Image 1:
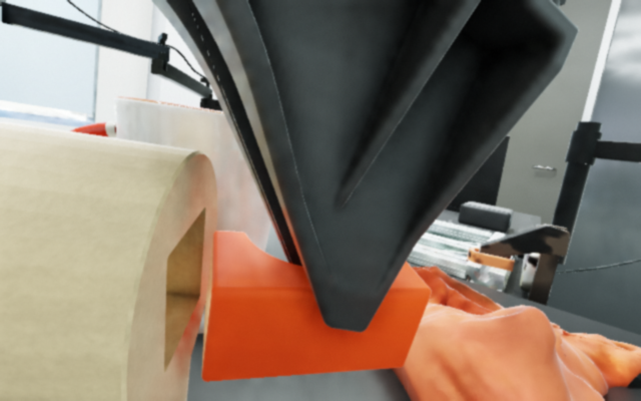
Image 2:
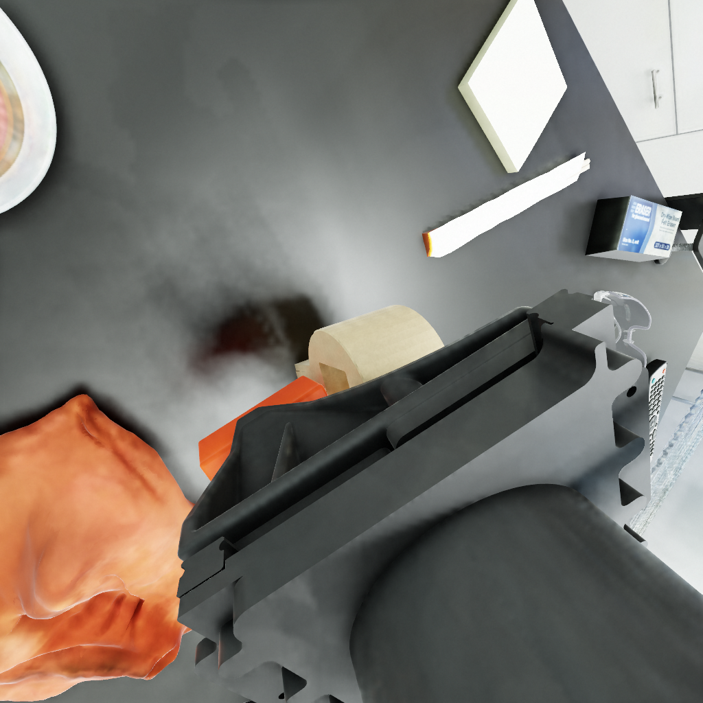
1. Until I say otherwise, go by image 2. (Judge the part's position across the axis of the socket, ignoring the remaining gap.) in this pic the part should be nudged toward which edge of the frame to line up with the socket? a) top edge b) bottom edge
a

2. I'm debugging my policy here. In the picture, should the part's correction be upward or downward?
Upward

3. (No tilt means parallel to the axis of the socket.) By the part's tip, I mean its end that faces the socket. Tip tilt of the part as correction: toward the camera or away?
As correction, the tip should be tilted 6° away from the camera.

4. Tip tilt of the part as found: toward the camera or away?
As found, the tip is tilted 6° toward the camera.

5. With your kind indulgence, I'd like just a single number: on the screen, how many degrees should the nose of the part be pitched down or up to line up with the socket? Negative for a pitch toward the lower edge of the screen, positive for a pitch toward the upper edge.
-11°

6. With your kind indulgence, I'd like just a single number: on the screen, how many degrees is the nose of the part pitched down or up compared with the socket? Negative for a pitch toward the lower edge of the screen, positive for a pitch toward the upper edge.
+11°

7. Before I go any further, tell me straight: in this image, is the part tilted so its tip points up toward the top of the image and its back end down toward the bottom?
Yes

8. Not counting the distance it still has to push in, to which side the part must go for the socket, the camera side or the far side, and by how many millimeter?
To the camera side, 8.8 mm.
